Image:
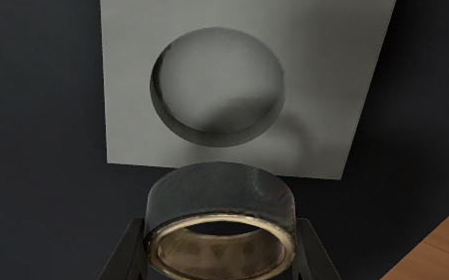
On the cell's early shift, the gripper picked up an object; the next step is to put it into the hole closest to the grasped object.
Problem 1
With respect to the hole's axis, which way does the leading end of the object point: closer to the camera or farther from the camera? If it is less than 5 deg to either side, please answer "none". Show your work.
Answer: Leading end at [221, 206]
10 mm back along its center line: [221, 234]
If it were straight, that would be at [221, 229]
The difference has a component of 6.3 px farther from the camera
At about 2.43 px/mm, that's 6.3 / 2.43 = 2.6 mm
Its tail end leans asin(2.6 / 10) = 15° that way, so its leading end points closer to the camera
Answer: closer
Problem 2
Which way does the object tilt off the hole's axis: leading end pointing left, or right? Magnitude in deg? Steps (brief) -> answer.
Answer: Leading end at [221, 206]
10 mm back along its center line: [221, 234]
If it were straight, that would be at [221, 229]
The difference has a component of 0.8 px left
At about 3.37 px/mm, that's 0.8 / 3.37 = 0.2 mm
Its tail end leans asin(0.2 / 10) = 1° that way, so its leading end points right
Answer: right, 1 deg
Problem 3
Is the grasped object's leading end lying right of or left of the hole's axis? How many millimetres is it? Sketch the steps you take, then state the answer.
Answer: Leading end at [221, 206], hole at [218, 92]
Gap along the axis ≈ 40.3 mm
Pushed straight in, it lands at [220, 134]
Its miss has a component of 0.6 px right
Scale that way ≈ 2.8 px/mm
Offset = 0.6 / 2.8 = 0.2 mm
Answer: right, 0.2 mm
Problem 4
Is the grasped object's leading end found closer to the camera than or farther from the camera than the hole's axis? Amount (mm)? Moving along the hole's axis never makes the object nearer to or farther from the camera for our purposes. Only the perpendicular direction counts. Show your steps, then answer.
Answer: Leading end at [221, 206], hole at [218, 92]
Gap along the axis ≈ 40.3 mm
Pushed straight in, it lands at [220, 134]
Its miss has a component of 42.2 px farther from the camera
Scale that way ≈ 2.41 px/mm
Offset = 42.2 / 2.41 = 17.5 mm
Answer: farther, 17.5 mm
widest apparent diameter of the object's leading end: 147 px
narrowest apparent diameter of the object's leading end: 80 px
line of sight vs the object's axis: 56 deg
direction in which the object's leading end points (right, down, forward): [-0.01, -0.81, 0.58]
